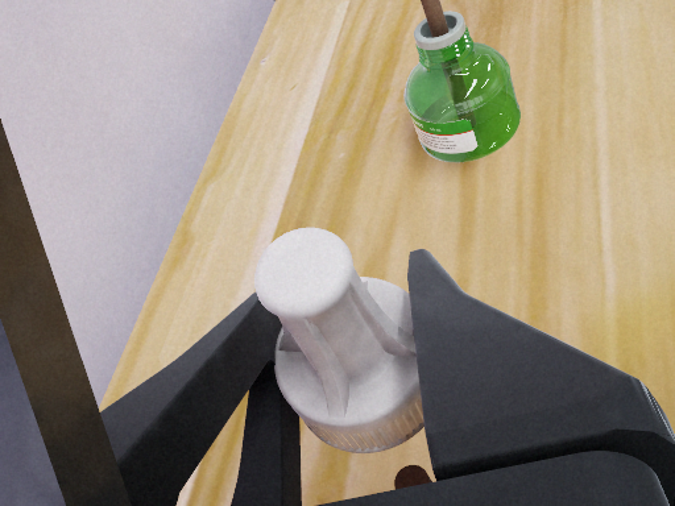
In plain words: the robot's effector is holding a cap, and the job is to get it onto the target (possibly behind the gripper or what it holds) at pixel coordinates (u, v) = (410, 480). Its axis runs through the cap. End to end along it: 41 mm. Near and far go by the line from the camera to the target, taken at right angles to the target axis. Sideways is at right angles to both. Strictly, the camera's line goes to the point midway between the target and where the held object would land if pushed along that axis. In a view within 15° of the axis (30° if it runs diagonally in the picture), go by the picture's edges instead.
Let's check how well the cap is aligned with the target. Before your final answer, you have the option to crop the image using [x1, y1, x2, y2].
[190, 176, 520, 506]
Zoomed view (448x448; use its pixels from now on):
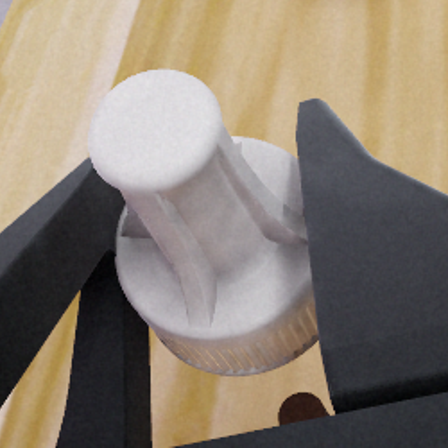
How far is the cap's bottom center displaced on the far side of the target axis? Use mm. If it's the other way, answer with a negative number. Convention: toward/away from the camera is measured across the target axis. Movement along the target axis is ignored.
+9
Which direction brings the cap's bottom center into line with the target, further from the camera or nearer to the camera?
nearer
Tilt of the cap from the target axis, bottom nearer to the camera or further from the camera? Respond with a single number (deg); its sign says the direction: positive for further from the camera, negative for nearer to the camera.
+10.6
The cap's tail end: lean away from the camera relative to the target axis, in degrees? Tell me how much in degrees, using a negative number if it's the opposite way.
-10.6
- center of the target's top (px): [300, 413]
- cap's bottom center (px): [243, 272]
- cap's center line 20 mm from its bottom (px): [203, 209]
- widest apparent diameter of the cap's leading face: 212 px
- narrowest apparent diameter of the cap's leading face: 190 px
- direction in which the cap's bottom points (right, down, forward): [0.28, 0.53, 0.80]
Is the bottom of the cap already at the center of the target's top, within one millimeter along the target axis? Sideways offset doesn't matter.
no
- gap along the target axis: 23 mm
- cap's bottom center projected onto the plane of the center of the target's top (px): [293, 353]
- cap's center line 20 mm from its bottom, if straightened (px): [191, 188]
